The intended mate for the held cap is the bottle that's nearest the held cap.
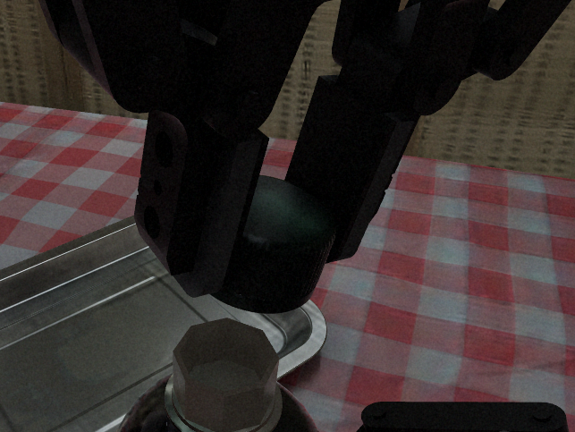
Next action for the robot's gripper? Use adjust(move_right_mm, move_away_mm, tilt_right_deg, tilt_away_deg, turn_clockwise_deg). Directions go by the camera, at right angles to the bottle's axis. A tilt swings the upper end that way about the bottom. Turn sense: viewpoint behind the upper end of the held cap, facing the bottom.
adjust(-4.4, -11.4, -10, -2, 0)
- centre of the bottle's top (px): (225, 354)
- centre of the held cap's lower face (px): (250, 269)
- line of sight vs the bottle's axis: 43 deg
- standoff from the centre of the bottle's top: 16.6 mm
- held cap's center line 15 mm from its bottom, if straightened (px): (255, 215)
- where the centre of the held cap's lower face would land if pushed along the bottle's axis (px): (246, 321)
